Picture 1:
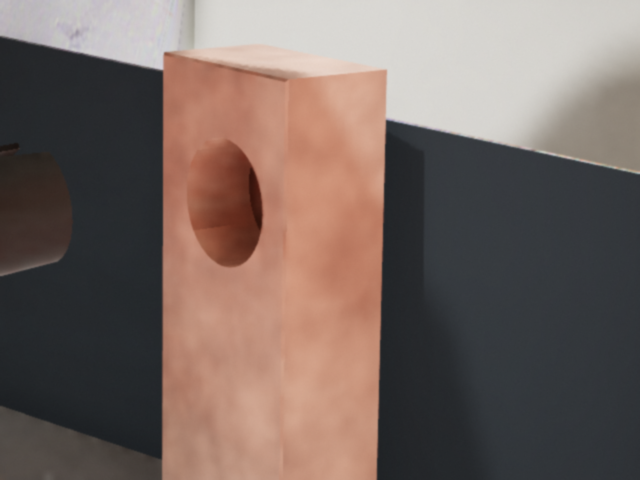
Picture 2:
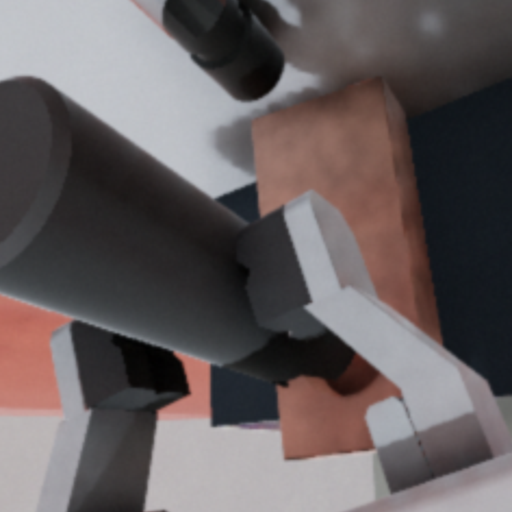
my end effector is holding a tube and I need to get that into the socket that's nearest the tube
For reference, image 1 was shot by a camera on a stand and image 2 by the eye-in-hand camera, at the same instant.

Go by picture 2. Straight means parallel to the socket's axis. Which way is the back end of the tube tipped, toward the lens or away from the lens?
Away from the lens
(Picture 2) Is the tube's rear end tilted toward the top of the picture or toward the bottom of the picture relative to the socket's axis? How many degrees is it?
3° up
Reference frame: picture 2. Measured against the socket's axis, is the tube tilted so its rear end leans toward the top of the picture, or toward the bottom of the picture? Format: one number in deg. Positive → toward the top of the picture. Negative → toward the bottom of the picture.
3
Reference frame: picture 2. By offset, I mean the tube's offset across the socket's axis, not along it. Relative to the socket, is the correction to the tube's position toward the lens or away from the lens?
Away from the lens
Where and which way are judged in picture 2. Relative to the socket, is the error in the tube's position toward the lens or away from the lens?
Toward the lens
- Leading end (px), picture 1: (37, 201)
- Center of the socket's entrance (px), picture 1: (223, 202)
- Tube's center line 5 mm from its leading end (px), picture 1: (16, 206)
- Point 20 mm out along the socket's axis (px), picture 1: (145, 213)
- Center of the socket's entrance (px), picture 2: (340, 347)
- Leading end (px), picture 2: (307, 334)
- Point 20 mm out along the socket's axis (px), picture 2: (312, 337)
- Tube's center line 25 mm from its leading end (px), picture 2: (253, 307)
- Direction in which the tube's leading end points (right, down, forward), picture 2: [0.46, 0.26, 0.85]
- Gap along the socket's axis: 41.7 mm
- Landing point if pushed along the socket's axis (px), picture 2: (366, 355)
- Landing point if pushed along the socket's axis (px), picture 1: (204, 180)
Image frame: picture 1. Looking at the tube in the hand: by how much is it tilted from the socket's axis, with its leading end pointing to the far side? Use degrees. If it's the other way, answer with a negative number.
0
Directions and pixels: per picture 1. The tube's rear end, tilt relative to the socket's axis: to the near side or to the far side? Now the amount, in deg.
0°
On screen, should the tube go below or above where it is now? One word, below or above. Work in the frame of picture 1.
below
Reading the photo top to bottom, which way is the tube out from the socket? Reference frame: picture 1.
Toward the top
